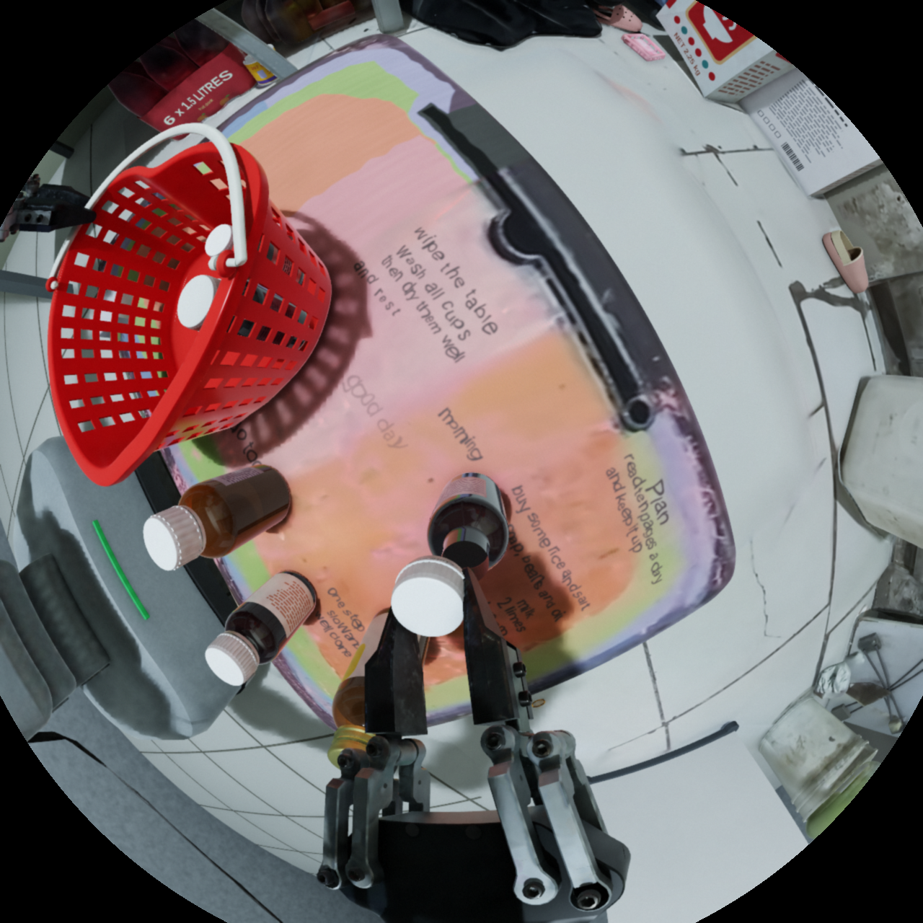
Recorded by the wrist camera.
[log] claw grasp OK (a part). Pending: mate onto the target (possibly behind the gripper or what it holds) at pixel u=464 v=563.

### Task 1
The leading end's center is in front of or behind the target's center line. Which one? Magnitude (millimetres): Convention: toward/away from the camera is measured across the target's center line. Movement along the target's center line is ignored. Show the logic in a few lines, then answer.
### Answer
Leading end at [434, 585], target at [464, 563]
Gap along the axis ≈ 13.6 mm
Pushed straight on, it lands at [438, 570]
Its miss has a component of 11.5 px away from the viewer
Scale that way ≈ 2.08 px/mm
Offset = 11.5 / 2.08 = 5.5 mm
Final answer: 5.5 mm behind

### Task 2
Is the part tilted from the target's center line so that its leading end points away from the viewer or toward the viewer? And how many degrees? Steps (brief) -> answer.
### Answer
If it were straight, the part would be seen about 30° from end-on
It's seen about 34° from end-on
Its back end leans 34 - 30 = 4° away from the viewer, so its leading end points toward the viewer
Final answer: 4° toward

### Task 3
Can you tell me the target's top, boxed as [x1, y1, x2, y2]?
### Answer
[440, 540, 489, 584]

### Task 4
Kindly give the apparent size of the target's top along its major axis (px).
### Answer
49

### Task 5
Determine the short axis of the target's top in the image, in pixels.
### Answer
43

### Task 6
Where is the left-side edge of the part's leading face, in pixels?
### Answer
[400, 577]

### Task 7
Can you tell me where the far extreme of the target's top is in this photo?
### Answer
[460, 584]

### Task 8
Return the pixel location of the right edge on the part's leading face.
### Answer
[469, 592]

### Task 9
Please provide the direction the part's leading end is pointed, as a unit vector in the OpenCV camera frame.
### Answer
[0.10, -0.21, 0.97]

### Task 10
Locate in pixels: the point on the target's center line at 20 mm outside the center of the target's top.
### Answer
[462, 586]

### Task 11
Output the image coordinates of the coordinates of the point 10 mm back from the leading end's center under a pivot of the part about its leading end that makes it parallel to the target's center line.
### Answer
[431, 598]
